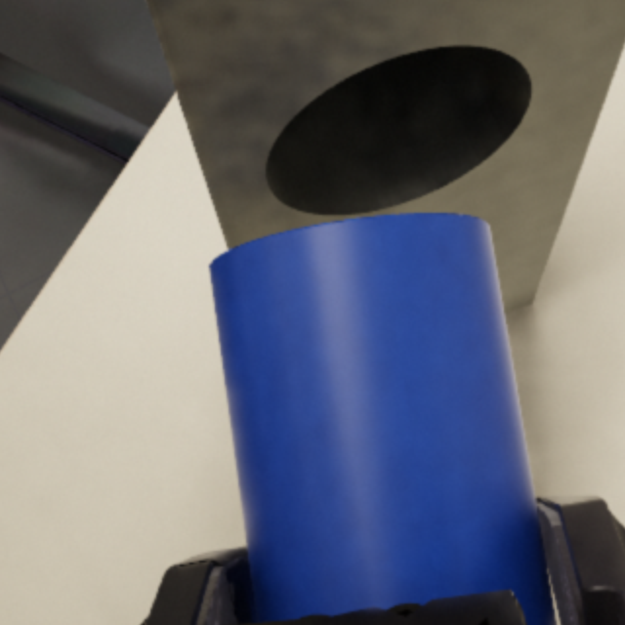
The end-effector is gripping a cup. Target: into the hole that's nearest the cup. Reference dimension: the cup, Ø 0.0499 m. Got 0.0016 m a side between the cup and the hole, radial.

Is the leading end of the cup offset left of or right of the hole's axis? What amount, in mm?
Left, 16.1 mm

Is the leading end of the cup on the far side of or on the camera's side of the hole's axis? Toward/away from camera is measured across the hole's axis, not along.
Camera's side

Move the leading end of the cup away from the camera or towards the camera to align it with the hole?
Away

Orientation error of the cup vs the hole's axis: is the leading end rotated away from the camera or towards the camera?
Towards

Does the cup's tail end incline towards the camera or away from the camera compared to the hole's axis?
Away
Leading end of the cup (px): (351, 249)
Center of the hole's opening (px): (401, 139)
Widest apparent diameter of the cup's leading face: 284 px
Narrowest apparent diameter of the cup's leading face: 53 px
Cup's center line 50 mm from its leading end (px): (394, 531)
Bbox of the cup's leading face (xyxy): [208, 212, 489, 279]
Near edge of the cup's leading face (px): (324, 222)
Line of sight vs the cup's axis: 79 deg
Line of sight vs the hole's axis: 61 deg
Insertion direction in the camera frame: [-0.35, -0.87, 0.34]
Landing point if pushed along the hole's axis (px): (316, 158)
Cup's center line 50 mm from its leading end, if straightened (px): (451, 513)
